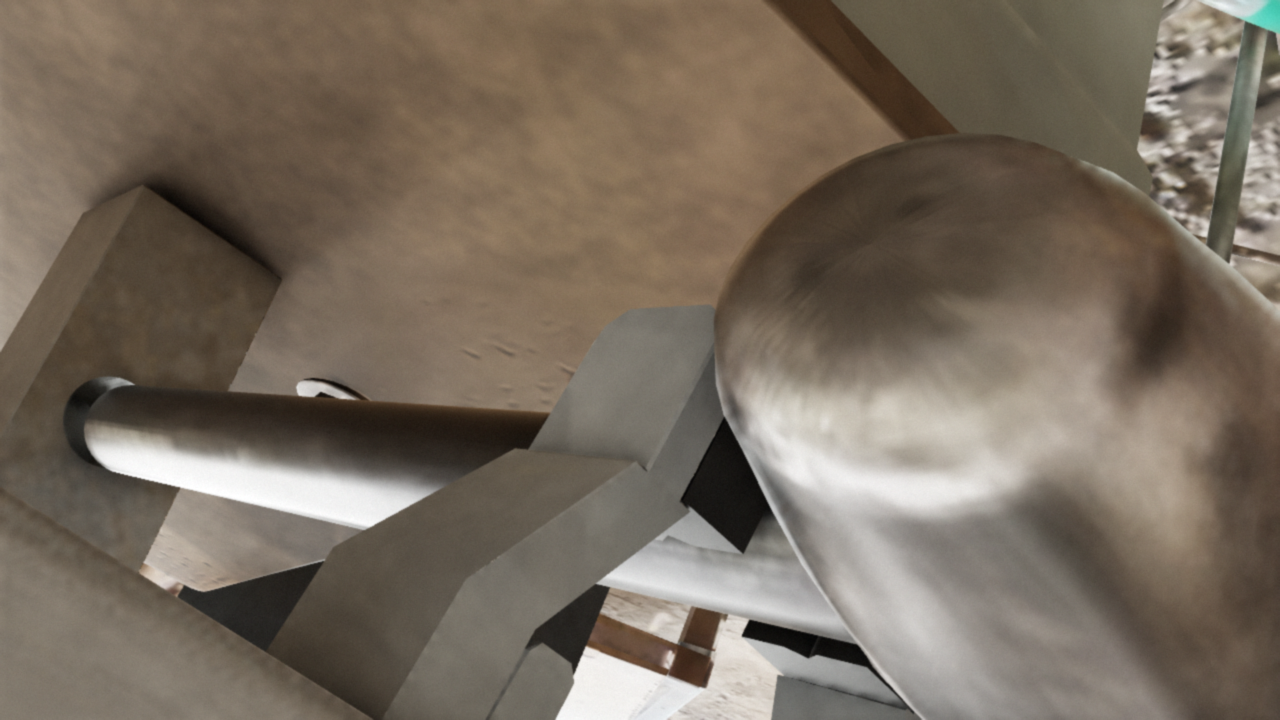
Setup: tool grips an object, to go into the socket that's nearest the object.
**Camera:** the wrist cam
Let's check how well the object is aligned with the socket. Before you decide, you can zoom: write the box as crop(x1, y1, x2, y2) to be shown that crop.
crop(0, 240, 300, 540)
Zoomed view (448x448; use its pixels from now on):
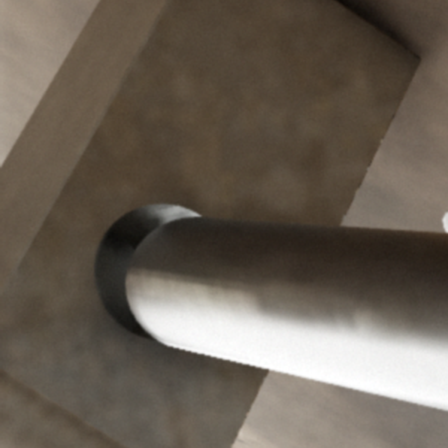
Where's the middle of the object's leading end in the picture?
(194, 282)
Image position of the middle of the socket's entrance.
(165, 272)
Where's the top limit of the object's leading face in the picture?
(184, 216)
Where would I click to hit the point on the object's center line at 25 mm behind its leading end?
(254, 291)
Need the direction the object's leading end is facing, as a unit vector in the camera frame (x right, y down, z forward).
[-0.65, -0.01, 0.76]
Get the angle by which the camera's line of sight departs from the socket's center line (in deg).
24
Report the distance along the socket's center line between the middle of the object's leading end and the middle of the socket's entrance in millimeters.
6.6 mm
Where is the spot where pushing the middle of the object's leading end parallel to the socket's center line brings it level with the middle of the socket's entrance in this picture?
(175, 286)
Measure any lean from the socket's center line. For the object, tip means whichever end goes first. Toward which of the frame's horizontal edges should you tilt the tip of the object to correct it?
Toward the bottom edge
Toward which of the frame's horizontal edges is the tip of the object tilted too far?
Toward the top edge
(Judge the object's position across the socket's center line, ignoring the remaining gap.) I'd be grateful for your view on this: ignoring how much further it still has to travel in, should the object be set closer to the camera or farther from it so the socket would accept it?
closer
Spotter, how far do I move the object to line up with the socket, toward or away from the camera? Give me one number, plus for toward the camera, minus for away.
+1.1 mm
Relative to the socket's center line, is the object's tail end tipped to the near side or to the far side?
Near side
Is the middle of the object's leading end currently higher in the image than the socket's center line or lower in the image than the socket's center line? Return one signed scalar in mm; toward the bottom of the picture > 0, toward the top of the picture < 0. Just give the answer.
2.4
